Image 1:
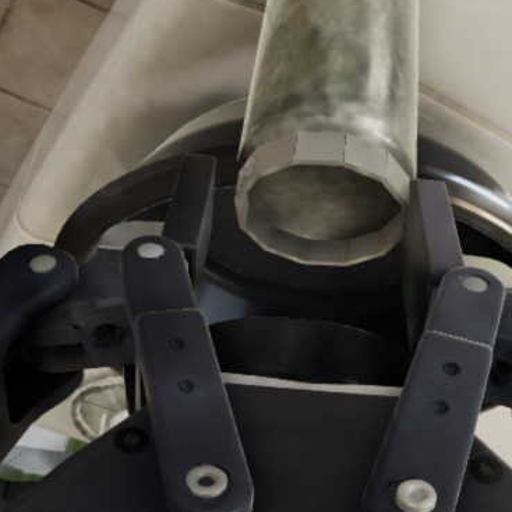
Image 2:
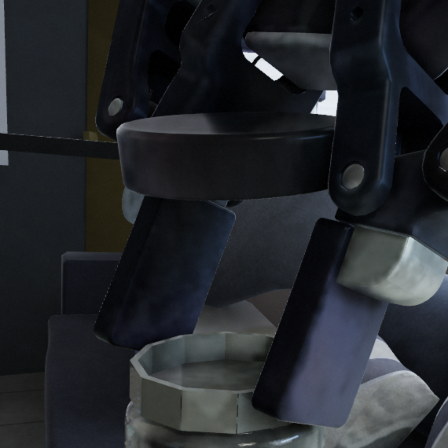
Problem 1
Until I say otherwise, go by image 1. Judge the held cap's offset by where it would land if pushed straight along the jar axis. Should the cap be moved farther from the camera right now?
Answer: Yes
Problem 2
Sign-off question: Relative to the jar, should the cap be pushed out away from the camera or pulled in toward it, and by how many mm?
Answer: Out away from the camera, 2.9 mm
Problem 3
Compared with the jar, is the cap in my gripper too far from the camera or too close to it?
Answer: It's too close to the camera.
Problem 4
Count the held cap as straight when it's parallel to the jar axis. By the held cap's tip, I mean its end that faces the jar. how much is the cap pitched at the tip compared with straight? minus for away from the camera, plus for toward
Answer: +9°
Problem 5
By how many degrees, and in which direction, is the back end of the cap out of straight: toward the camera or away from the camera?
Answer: 9°, away from the camera
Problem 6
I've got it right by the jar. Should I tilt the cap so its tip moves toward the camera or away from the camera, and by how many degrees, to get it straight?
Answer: Tip away from the camera, 9°
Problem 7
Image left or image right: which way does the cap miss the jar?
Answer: Image left
